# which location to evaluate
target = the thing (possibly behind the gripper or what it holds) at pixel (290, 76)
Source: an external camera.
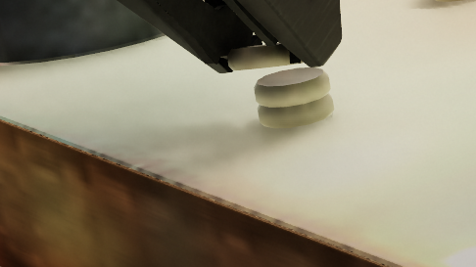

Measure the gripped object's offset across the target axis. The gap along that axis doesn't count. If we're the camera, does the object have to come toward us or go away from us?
away from us
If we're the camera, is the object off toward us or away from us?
toward us
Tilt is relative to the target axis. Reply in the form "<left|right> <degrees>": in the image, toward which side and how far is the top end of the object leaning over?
right 3
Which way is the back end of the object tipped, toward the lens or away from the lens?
Away from the lens
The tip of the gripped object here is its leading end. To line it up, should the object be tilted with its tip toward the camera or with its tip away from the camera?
Tilt it 11° with its tip away from the camera.
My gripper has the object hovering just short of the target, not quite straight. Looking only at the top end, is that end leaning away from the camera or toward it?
Away from the camera.
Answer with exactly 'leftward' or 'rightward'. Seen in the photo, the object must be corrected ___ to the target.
rightward
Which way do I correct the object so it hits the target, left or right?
right
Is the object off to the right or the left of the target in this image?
The left
